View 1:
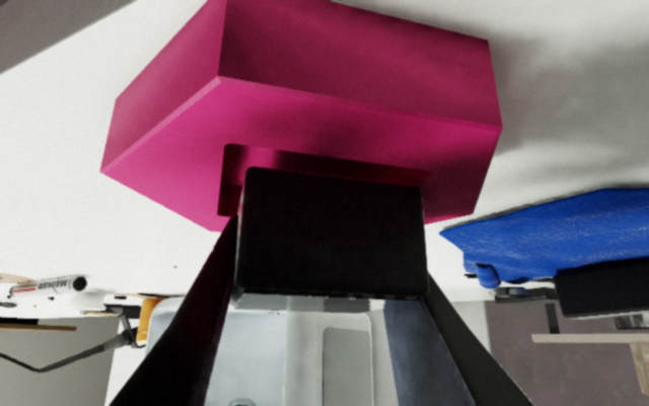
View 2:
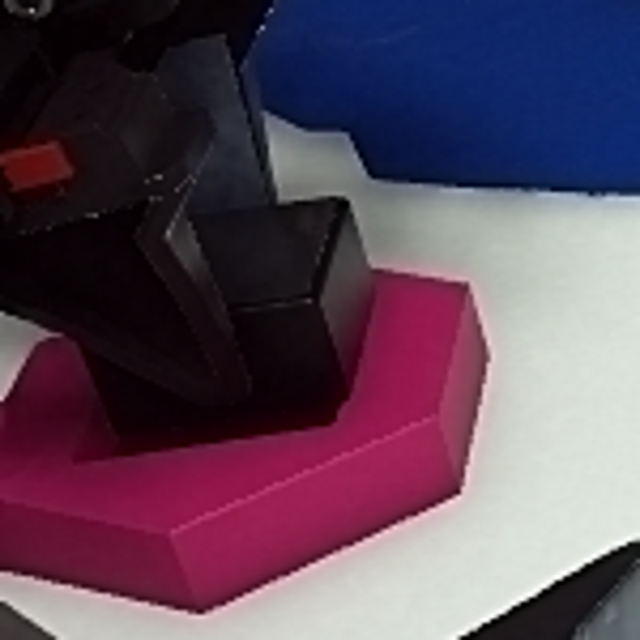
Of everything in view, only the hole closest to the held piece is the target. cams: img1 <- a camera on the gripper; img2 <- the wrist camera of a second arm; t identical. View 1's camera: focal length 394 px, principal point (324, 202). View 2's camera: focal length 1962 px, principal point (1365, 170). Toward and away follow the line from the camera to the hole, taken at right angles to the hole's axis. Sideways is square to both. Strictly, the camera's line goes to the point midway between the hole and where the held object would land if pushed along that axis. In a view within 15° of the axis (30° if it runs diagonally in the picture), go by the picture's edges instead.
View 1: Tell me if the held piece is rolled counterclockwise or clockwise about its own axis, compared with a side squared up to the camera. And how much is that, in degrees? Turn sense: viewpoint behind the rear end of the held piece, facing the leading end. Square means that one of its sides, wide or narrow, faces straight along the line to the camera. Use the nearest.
Clockwise, 14°

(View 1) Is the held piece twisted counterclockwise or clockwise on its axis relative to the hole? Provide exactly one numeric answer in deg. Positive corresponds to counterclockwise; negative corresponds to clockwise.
1

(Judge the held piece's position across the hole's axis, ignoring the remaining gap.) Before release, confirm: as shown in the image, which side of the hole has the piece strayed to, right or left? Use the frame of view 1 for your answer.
Right

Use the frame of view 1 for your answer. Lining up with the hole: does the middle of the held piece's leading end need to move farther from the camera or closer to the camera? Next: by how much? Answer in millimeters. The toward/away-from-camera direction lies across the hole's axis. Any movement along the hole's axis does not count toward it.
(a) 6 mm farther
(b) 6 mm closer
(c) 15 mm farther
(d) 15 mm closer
b
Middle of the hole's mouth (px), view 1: (309, 197)
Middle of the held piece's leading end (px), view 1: (317, 205)
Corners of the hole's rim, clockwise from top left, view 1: (224, 142), (435, 171), (359, 228), (216, 215)
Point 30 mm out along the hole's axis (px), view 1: (307, 297)
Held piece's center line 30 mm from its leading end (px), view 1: (314, 302)
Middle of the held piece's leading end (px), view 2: (254, 363)
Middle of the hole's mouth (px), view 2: (229, 377)
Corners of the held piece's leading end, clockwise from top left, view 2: (163, 324), (380, 293), (351, 405), (114, 441)
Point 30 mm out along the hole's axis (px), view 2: (190, 272)
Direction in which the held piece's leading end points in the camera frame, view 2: [0.00, 0.86, 0.51]
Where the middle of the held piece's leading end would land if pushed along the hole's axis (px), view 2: (255, 365)
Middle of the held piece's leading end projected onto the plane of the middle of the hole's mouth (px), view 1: (317, 203)

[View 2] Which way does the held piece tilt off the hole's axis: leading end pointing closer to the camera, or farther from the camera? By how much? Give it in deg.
0°

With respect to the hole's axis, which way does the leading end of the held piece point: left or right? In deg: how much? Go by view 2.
0°
